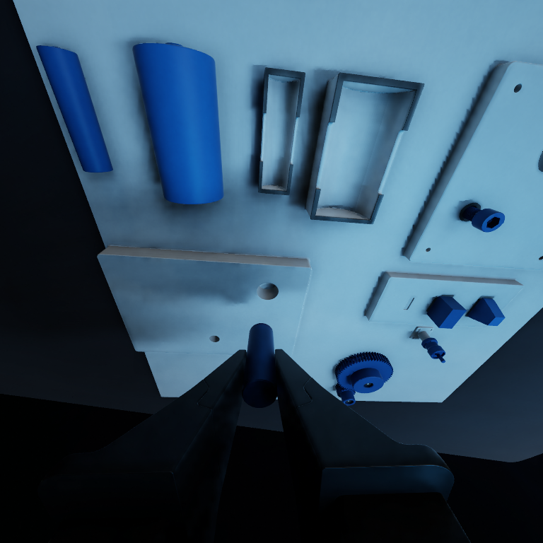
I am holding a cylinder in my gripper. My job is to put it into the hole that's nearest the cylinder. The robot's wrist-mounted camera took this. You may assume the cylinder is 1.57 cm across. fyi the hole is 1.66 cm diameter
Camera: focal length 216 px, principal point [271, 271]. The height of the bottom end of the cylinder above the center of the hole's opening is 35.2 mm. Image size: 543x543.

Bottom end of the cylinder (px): [261, 333]
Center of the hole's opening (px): [267, 291]
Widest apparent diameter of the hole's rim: 22 px
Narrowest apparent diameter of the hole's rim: 17 px
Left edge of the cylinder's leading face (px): [249, 333]
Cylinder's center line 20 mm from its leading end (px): [260, 352]
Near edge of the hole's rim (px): [267, 282]
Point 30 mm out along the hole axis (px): [268, 320]
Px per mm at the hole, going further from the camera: 1.0
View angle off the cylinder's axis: 32°
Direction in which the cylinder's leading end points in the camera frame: [-0.03, -0.27, 0.96]
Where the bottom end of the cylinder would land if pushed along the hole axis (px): [261, 298]

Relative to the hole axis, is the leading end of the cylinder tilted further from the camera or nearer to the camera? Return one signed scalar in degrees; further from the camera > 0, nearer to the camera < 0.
+18

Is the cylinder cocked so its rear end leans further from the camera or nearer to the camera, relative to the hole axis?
Nearer

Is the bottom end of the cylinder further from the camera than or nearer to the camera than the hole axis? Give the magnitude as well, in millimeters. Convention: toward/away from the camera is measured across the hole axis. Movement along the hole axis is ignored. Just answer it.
7 mm further
